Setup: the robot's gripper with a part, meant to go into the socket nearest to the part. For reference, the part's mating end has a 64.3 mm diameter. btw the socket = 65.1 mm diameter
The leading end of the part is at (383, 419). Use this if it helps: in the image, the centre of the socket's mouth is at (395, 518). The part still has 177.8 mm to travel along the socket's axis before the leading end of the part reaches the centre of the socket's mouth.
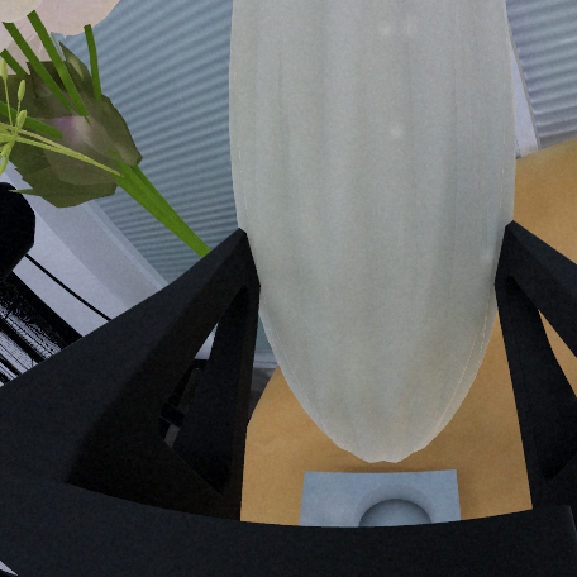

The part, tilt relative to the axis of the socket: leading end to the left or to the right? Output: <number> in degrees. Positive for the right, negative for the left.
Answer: -1
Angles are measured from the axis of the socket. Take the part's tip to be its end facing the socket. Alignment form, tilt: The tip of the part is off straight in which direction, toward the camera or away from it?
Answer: The tip is off straight by 10° away from the camera.
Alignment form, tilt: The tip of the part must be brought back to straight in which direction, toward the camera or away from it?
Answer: The tip must be brought back 10° toward the camera.
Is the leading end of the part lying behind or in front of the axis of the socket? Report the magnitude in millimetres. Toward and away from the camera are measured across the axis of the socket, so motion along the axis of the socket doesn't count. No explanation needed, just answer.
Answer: 0.2 mm in front
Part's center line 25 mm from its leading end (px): (382, 401)
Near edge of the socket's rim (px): (396, 553)
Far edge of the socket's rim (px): (393, 484)
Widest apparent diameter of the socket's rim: 82 px
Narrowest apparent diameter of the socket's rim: 69 px
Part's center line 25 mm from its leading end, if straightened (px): (381, 393)
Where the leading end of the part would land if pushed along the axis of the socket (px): (389, 518)
